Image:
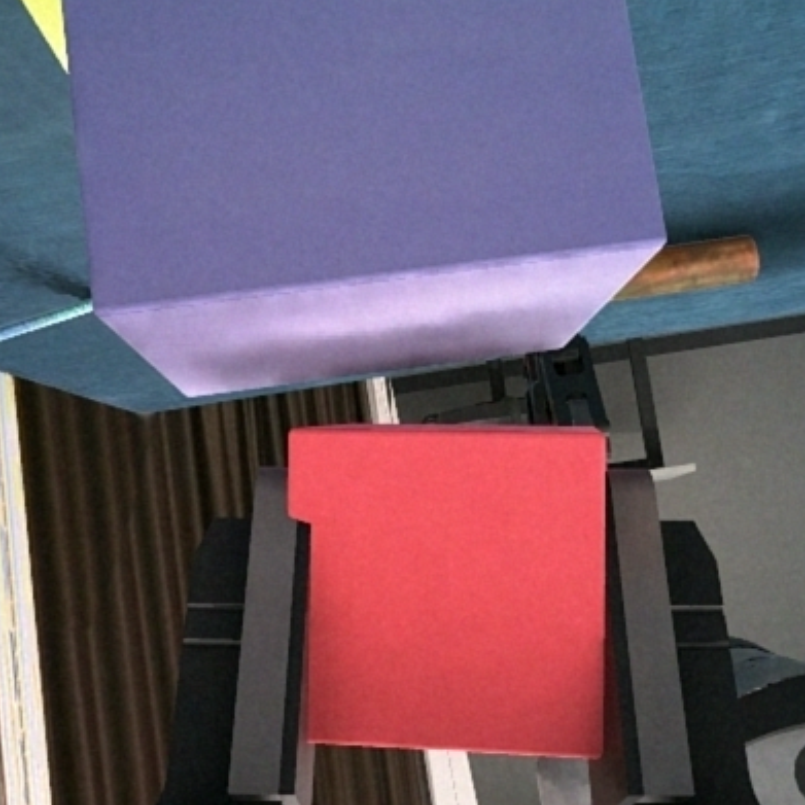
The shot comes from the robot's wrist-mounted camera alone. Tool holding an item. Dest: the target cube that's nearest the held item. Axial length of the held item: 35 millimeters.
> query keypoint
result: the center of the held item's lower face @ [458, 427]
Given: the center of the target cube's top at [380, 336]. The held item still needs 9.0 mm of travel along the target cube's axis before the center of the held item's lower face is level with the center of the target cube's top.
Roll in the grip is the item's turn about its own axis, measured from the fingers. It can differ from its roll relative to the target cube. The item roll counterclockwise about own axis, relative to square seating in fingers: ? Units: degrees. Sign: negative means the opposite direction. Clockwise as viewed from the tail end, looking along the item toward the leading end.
8.6
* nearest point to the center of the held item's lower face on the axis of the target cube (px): [391, 418]
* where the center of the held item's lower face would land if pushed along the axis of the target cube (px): [448, 357]
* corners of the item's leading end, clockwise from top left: [286, 428], [349, 423], [597, 426], [606, 432]

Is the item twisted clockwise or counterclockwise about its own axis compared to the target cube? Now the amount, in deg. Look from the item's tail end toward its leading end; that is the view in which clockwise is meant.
counterclockwise, 11.4 degrees

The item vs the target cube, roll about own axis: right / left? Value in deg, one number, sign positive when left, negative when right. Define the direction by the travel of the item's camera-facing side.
11.4
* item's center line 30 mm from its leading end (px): [456, 666]

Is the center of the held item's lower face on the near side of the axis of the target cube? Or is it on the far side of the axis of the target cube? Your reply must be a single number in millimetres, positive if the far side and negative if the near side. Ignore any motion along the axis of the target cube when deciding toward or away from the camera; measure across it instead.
20.1

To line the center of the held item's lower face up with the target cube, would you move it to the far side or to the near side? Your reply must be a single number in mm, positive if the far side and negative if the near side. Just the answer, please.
-20.1

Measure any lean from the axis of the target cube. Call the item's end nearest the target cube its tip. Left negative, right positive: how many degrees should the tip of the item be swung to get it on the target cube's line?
-8.6°

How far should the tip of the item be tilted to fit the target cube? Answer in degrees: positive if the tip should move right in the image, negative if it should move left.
-8.6°

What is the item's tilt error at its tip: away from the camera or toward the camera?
The tip is off by 7.1° toward the camera.

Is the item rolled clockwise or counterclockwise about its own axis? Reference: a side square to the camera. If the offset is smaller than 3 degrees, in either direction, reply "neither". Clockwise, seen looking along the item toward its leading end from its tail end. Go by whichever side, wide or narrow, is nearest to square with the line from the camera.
counterclockwise
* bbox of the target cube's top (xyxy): [88, 243, 673, 398]
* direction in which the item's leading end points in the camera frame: [0.01, -1.00, 0.00]
